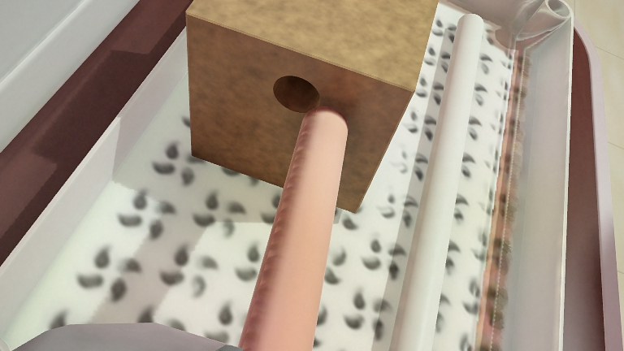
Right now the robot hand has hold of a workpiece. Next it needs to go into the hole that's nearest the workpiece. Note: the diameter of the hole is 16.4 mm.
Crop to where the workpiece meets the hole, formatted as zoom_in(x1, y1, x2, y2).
zoom_in(220, 0, 490, 270)
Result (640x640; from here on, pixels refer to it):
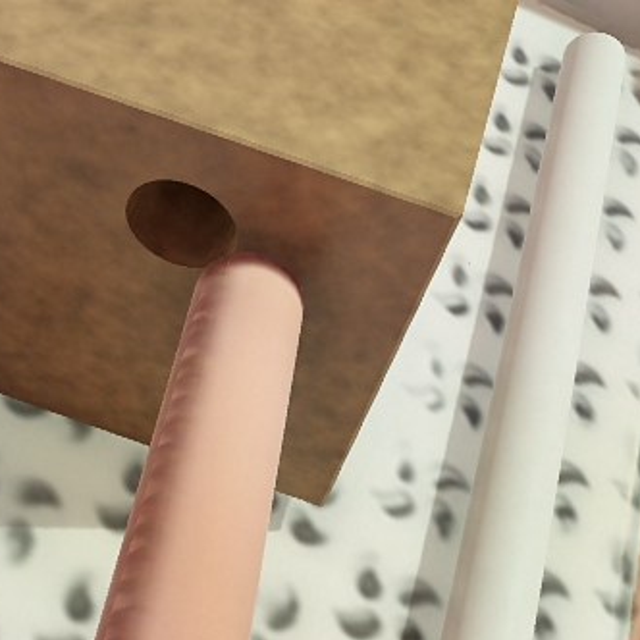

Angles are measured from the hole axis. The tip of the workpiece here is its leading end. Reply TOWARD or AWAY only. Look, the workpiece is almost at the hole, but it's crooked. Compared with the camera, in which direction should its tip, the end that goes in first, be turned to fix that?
TOWARD

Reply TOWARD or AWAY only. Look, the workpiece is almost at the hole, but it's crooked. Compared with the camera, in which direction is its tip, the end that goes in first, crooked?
AWAY

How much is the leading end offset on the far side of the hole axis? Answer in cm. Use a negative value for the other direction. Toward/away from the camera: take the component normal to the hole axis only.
0.22

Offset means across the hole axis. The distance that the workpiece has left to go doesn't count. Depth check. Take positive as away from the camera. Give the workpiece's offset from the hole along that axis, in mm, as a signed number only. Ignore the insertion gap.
+2.2

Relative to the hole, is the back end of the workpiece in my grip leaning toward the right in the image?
Yes

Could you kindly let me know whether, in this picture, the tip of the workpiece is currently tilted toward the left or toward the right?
The tip is tilted toward the left.
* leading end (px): [249, 298]
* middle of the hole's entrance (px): [181, 225]
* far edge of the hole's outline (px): [167, 261]
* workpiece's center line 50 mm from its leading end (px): [190, 558]
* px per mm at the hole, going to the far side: 4.9
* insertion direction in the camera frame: [0.29, -0.77, 0.58]
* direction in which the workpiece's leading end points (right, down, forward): [0.15, -0.64, 0.76]
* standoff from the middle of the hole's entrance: 0.56 cm
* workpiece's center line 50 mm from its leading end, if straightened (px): [130, 605]
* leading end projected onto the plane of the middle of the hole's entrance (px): [260, 270]
